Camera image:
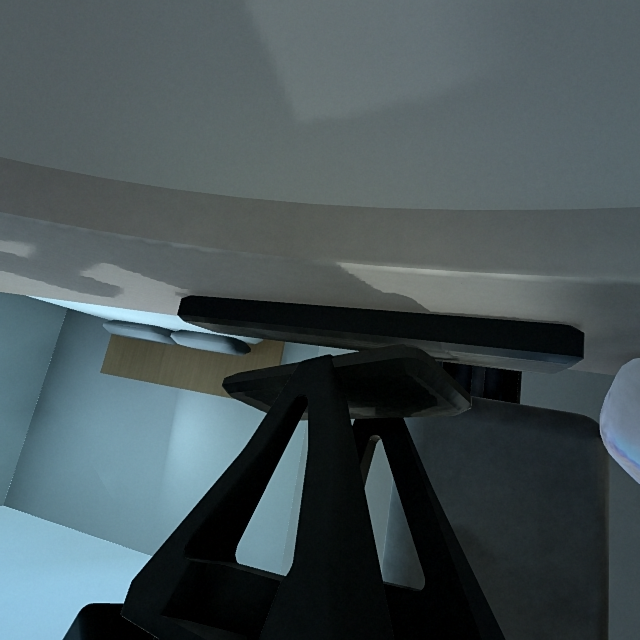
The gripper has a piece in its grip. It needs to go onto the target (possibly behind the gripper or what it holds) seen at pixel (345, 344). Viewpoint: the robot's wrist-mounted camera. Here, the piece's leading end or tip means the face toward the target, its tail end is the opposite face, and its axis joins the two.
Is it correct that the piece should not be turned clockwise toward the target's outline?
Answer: No

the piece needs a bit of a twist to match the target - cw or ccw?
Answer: cw

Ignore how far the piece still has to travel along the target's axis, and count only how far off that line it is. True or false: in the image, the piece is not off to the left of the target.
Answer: False

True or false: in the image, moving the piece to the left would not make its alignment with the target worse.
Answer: False

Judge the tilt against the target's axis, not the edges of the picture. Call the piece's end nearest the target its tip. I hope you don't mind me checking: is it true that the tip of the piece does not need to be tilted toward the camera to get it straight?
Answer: No

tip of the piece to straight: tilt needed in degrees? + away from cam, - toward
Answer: -19°

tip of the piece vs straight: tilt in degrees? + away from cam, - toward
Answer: +19°
